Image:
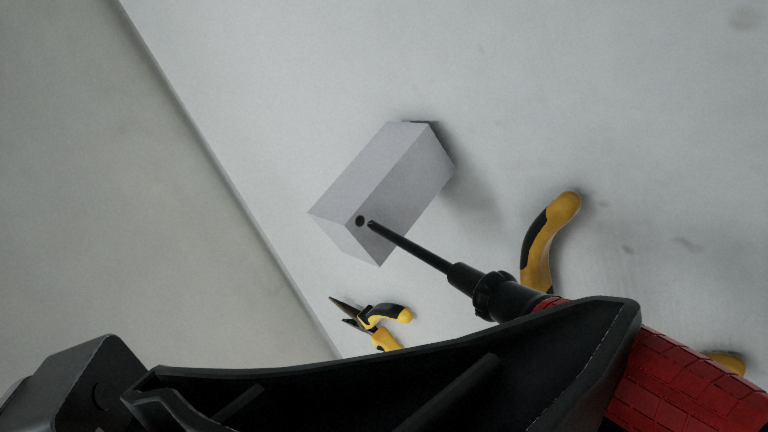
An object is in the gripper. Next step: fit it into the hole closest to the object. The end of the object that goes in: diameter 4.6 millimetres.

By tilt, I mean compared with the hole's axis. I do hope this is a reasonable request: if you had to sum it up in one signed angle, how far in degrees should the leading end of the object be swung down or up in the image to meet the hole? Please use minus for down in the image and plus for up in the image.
-6°

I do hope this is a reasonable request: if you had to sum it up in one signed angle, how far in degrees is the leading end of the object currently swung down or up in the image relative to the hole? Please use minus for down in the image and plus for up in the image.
+6°

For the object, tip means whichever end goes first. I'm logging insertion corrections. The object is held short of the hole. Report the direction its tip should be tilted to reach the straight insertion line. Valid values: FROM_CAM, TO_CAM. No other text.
TO_CAM

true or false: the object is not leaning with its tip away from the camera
false

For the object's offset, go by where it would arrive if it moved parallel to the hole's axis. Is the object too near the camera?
Yes

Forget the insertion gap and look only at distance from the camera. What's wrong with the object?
Too close to the camera.
